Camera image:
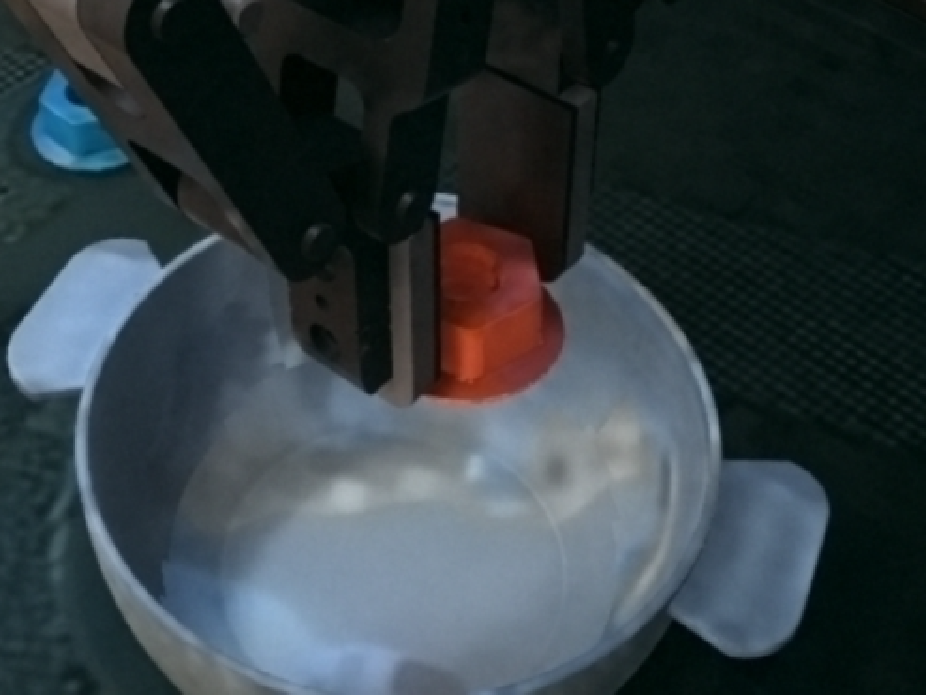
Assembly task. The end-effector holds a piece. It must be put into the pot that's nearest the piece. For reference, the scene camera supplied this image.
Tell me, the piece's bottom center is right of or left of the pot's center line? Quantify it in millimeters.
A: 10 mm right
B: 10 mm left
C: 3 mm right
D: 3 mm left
A
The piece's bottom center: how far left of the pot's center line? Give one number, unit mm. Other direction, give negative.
-10
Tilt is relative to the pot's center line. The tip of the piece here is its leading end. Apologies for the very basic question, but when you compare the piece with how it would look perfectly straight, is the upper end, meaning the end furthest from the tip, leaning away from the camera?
Yes
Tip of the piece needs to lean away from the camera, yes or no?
Yes
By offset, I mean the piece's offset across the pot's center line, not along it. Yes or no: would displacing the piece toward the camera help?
No
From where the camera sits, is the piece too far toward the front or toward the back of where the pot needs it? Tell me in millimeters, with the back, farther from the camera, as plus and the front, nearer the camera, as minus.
-6 mm
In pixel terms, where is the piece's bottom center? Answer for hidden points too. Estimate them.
(462, 329)
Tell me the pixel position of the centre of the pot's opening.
(398, 412)
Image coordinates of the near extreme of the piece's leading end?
(459, 405)
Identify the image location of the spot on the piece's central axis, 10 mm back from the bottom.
(463, 285)
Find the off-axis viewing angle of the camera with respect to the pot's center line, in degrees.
38.1°
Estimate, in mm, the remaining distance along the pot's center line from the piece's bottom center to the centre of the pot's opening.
31 mm
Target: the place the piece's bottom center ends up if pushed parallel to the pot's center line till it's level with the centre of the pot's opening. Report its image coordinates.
(453, 444)
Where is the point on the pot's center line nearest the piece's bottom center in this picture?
(403, 296)
